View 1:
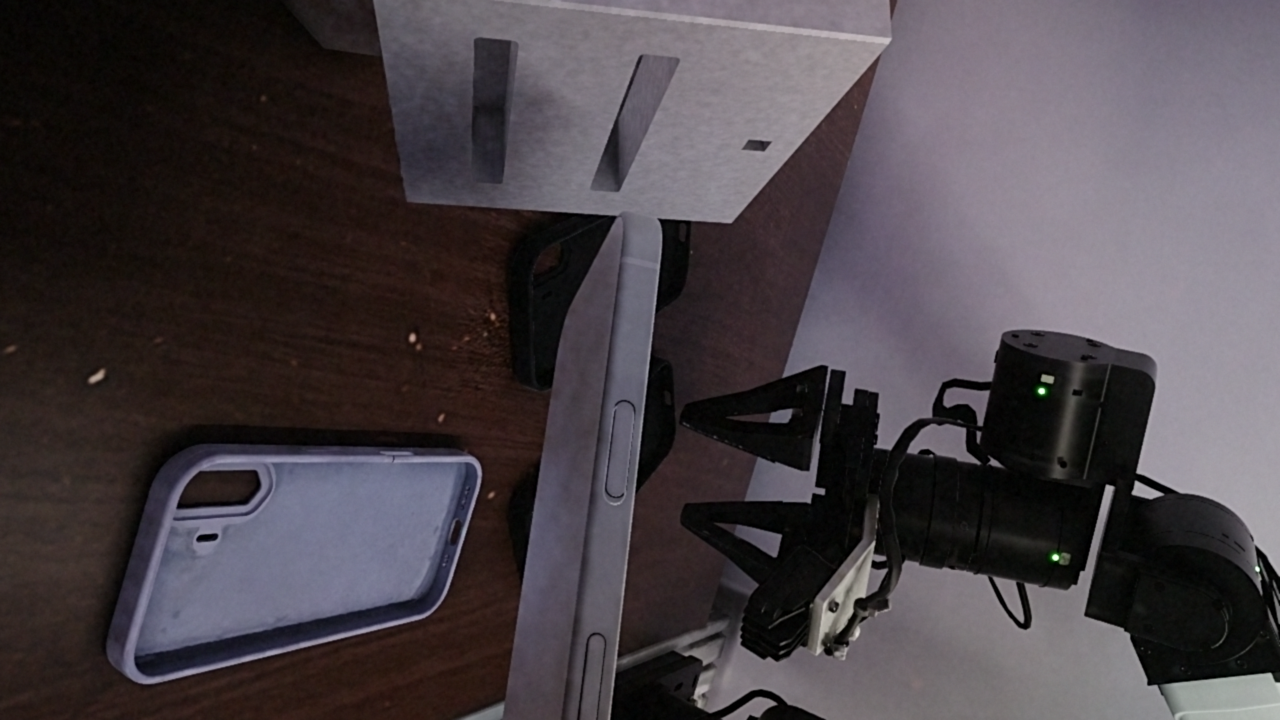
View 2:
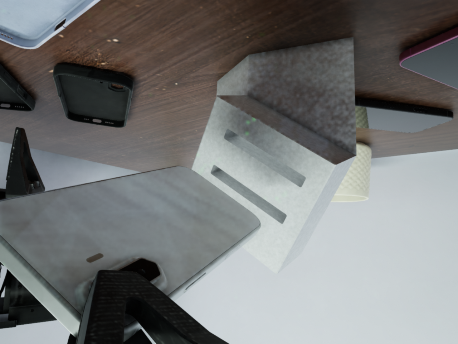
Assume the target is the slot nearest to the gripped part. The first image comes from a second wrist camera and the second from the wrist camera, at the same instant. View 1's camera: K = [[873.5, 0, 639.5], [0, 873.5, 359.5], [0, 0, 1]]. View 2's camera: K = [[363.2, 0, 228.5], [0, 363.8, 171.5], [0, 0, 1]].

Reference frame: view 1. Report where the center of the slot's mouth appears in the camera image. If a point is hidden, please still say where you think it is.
(627, 134)
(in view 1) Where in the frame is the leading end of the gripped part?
(606, 266)
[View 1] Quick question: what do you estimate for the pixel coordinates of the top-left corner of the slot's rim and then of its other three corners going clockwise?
(639, 53), (681, 57), (619, 192), (588, 190)
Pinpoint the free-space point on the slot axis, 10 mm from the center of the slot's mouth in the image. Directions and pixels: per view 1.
(627, 174)
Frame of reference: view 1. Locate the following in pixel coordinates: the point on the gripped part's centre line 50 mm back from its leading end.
(578, 475)
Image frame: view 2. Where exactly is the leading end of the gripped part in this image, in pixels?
(221, 196)
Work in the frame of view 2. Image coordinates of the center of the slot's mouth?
(246, 192)
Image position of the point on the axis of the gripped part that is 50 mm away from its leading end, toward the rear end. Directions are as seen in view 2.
(183, 212)
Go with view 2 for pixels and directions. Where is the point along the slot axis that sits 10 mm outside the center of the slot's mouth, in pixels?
(239, 195)
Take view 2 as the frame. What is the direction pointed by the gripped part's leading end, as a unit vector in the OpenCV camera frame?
[0.41, -0.12, 0.91]
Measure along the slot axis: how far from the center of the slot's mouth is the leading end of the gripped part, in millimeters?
32.4 mm
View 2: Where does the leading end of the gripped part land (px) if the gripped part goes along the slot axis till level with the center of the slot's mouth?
(246, 186)
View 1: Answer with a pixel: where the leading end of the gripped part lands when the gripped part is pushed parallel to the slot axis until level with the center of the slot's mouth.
(607, 136)
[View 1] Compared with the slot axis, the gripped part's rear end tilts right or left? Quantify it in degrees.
Left, 7 degrees
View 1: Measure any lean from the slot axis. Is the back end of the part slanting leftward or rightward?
It slants leftward.
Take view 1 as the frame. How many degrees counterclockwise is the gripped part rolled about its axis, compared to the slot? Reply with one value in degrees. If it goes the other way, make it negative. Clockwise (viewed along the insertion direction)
-4
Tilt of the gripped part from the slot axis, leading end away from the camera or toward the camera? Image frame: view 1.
Away
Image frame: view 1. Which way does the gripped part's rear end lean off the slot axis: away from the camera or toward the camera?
Toward
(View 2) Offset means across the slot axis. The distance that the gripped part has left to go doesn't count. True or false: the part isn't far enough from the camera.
True
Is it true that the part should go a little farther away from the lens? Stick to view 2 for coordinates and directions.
Yes
